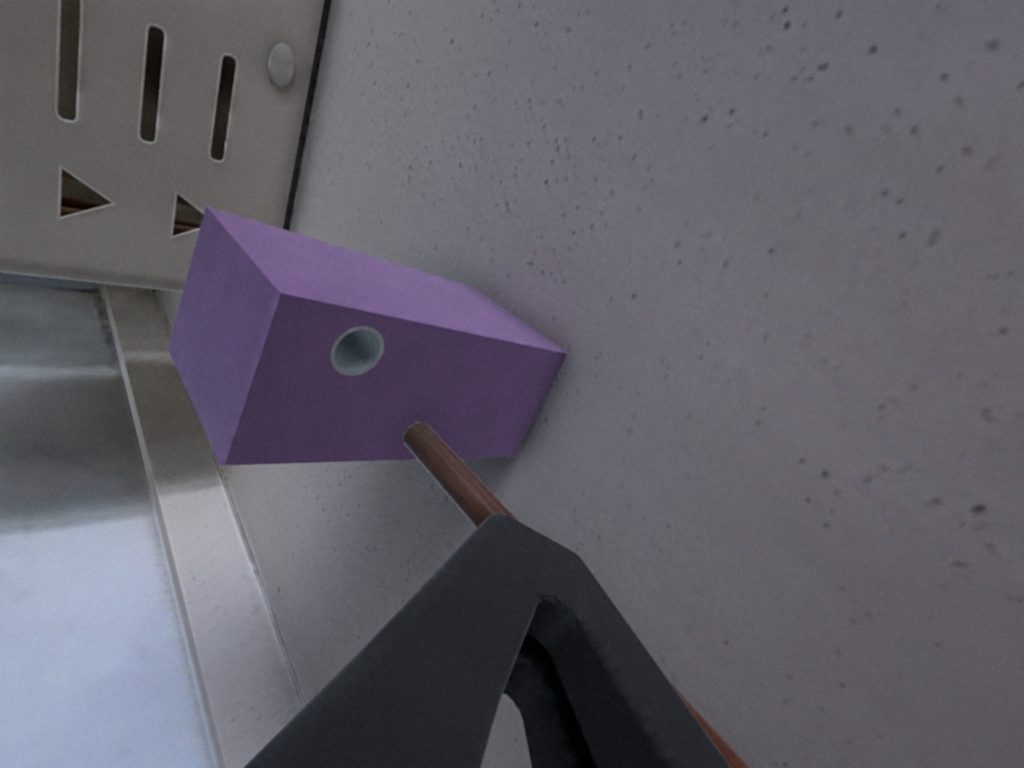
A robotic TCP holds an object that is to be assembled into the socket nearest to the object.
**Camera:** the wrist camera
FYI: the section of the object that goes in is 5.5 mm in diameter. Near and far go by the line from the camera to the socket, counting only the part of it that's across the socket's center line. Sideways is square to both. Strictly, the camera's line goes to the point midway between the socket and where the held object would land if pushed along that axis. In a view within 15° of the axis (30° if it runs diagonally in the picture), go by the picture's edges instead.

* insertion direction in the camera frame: [-0.61, -0.51, 0.61]
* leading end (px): [412, 430]
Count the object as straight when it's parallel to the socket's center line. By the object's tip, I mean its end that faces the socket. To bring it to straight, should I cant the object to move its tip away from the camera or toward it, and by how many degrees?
Tip away from the camera, 14°
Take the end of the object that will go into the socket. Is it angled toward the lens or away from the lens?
Toward the lens
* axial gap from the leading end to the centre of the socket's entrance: 21.4 mm
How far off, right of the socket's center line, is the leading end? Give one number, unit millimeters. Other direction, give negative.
-2.1
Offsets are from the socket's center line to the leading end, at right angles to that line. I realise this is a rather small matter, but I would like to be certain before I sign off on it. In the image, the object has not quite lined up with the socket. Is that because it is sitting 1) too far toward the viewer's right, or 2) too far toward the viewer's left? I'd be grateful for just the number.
2
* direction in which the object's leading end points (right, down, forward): [-0.67, -0.63, 0.40]
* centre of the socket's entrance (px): [358, 351]
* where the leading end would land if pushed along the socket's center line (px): [355, 365]
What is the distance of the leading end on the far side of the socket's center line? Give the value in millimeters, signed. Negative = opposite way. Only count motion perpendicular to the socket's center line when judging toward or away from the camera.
2.2
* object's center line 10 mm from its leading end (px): [451, 473]
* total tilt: 14°
